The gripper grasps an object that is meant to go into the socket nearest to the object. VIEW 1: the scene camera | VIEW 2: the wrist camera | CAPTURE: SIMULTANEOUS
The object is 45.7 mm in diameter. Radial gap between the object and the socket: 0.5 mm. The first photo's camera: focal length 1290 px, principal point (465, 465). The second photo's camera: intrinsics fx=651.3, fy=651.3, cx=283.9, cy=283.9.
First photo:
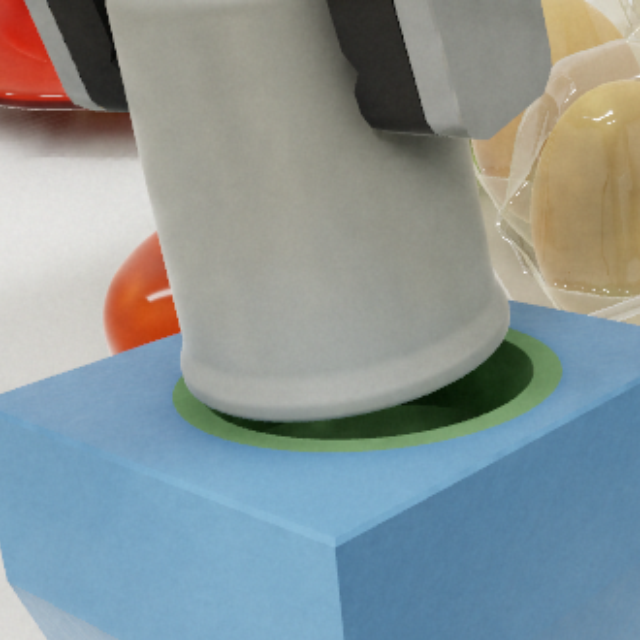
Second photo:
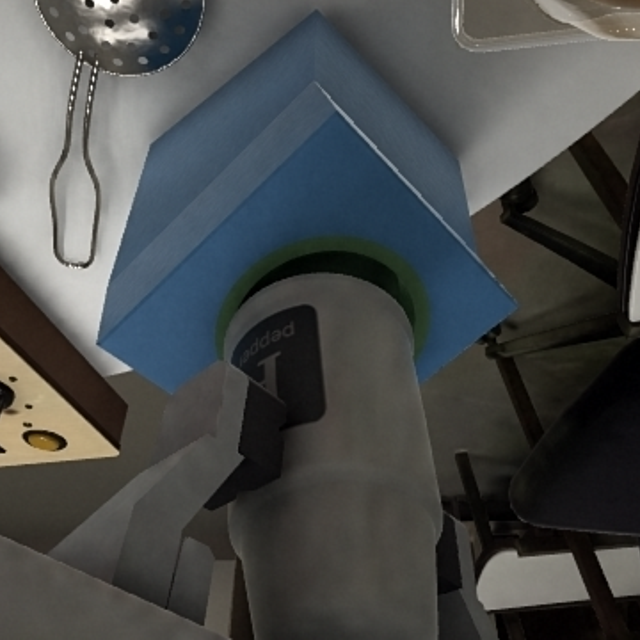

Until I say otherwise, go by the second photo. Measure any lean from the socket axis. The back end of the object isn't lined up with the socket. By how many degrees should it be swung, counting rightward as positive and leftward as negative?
+8°

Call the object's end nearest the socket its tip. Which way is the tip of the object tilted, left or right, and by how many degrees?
Right, 8 degrees

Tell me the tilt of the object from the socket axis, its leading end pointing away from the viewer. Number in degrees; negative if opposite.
-4
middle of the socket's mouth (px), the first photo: (368, 374)
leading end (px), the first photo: (347, 342)
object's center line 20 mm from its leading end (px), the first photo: (318, 205)
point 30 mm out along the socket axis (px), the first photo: (351, 160)
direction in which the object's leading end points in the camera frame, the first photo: [0.15, 0.85, 0.51]
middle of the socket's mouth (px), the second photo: (324, 334)
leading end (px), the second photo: (318, 348)
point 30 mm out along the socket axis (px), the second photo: (351, 413)
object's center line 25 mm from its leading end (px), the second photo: (325, 426)
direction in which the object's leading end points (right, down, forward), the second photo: [-0.02, -0.59, 0.81]
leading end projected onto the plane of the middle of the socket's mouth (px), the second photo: (314, 336)
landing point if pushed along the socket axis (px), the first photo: (350, 377)

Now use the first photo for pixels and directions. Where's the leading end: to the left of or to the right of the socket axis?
left

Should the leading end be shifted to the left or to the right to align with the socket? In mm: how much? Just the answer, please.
3 mm right
